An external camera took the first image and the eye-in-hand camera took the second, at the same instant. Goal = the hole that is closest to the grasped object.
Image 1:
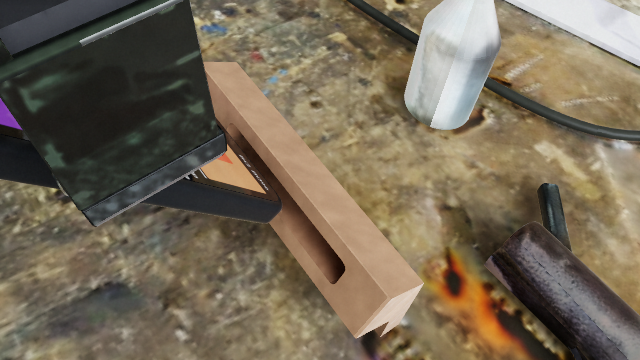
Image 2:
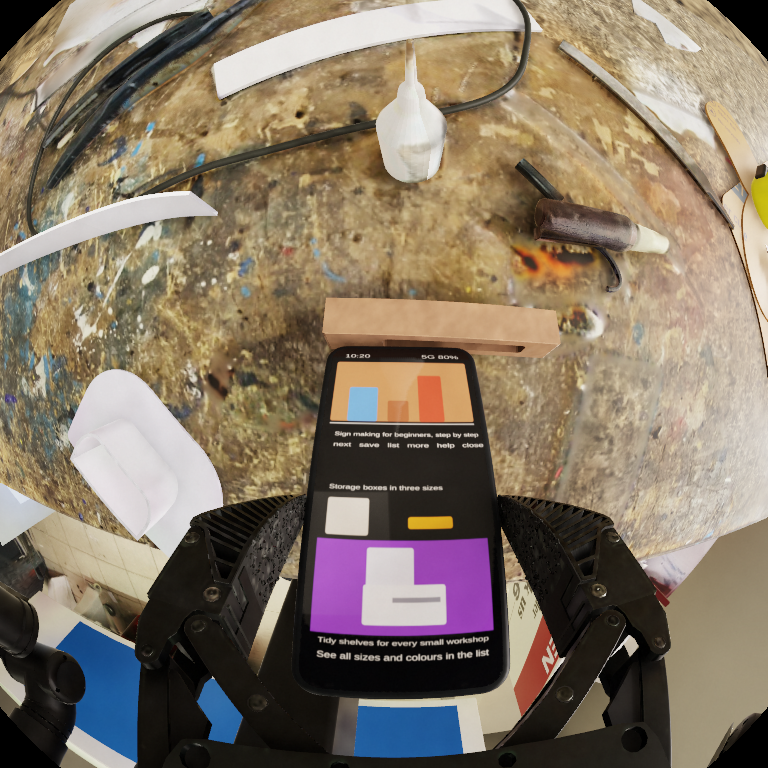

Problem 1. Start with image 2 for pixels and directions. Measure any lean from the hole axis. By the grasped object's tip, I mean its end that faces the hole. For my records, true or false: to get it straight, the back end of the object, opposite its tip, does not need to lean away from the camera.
False
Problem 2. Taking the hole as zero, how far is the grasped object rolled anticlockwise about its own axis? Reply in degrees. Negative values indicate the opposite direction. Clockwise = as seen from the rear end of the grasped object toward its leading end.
0
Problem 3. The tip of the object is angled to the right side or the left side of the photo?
It is angled to the left side.
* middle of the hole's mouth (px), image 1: (279, 198)
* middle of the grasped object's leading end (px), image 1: (230, 150)
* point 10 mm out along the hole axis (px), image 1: (260, 202)
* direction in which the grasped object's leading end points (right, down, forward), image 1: [0.42, 0.15, 0.89]
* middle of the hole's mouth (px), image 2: (455, 345)
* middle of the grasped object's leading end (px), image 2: (400, 350)
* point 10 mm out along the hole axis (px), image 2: (456, 362)
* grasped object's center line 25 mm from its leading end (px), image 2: (401, 385)
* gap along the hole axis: 3.7 mm
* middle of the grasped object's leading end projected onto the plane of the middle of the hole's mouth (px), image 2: (401, 344)
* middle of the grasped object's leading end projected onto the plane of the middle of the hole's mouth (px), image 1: (236, 149)
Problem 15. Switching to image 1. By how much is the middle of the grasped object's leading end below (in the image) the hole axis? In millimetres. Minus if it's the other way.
-23.0
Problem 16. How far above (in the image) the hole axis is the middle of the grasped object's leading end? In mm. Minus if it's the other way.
23.0
